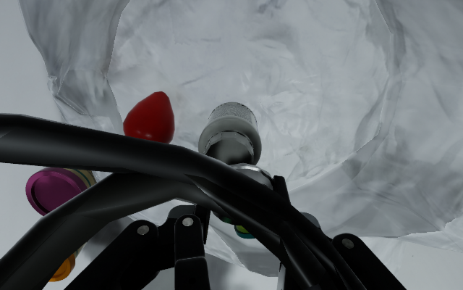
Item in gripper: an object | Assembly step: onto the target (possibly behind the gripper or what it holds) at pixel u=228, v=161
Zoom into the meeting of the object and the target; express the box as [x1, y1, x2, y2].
[180, 120, 320, 260]
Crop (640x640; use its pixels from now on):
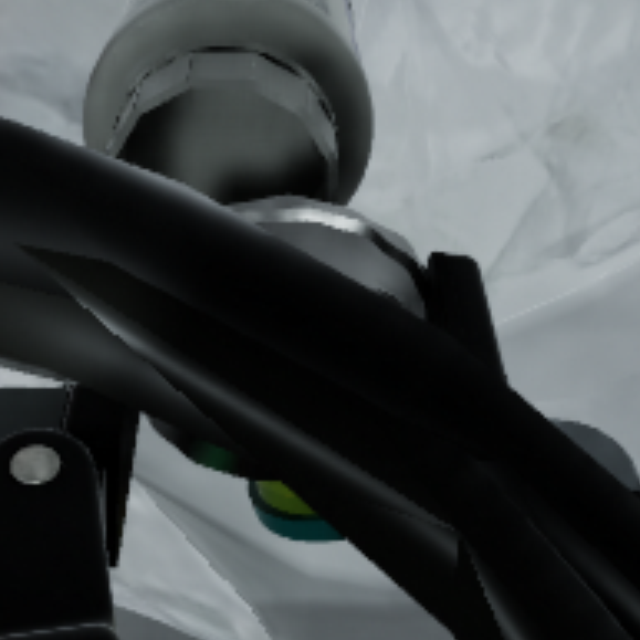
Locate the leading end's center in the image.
(286, 306)
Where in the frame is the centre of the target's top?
(220, 188)
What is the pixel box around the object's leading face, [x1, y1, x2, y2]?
[140, 194, 433, 401]
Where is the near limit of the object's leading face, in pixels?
(293, 195)
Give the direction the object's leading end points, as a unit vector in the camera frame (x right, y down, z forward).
[0.06, -0.60, 0.80]
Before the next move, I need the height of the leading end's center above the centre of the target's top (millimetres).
10.9 mm
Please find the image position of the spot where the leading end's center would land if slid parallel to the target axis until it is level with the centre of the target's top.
(285, 268)
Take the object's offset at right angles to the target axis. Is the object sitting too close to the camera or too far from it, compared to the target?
Too far
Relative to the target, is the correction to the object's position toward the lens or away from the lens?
Toward the lens
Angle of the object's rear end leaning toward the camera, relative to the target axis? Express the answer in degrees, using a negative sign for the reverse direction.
-16
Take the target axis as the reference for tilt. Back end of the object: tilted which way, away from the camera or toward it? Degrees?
Away from the camera, 16°
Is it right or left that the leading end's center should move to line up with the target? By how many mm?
left, 9.8 mm
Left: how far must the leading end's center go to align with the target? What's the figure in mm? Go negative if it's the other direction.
9.8
